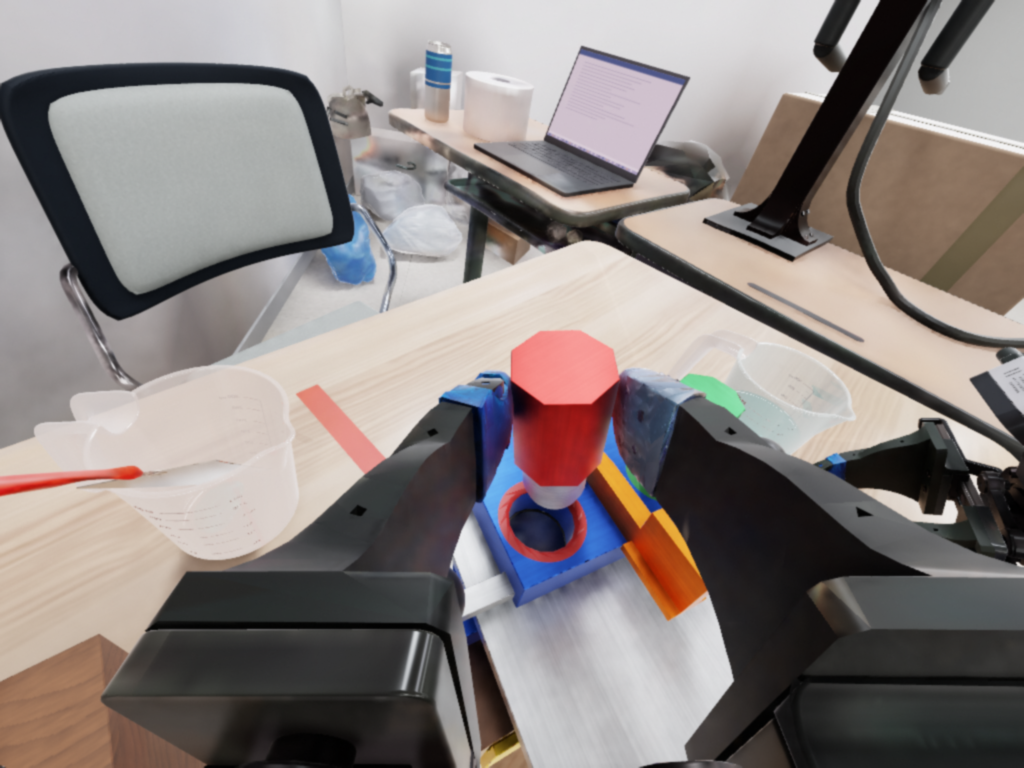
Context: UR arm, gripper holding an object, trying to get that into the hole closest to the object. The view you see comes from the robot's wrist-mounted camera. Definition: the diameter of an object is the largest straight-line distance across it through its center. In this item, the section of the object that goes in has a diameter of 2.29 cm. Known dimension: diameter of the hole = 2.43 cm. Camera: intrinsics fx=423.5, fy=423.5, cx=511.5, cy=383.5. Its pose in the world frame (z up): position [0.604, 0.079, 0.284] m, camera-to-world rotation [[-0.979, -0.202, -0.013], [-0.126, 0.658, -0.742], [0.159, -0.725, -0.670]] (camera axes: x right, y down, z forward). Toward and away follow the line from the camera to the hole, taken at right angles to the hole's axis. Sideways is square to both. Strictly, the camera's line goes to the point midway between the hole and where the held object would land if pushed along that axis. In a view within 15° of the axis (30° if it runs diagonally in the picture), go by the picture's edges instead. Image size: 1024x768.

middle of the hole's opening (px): [542, 517]
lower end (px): [553, 484]
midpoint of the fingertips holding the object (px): [559, 373]
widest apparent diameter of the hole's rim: 72 px
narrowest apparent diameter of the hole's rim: 61 px
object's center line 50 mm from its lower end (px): [560, 397]
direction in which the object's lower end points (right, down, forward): [0.03, 0.68, 0.74]
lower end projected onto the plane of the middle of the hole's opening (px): [550, 492]
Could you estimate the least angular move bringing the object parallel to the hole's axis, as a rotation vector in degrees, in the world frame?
[6, -10, 0]
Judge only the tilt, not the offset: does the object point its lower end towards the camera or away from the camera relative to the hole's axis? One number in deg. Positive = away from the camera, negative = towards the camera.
8
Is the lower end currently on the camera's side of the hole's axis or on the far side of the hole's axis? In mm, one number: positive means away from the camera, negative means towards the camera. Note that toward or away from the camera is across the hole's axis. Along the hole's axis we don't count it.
11.4
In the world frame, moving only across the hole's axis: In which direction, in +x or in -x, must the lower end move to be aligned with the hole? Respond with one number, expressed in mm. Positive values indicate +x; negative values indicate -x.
2.1
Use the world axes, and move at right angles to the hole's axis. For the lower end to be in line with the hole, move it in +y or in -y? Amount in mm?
+y, 11.3 mm
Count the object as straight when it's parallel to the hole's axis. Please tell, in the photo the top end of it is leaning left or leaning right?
left
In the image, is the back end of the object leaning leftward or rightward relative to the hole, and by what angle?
Leftward, 8°
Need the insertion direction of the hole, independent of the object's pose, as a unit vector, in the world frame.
[0.00, 0.00, -1.00]
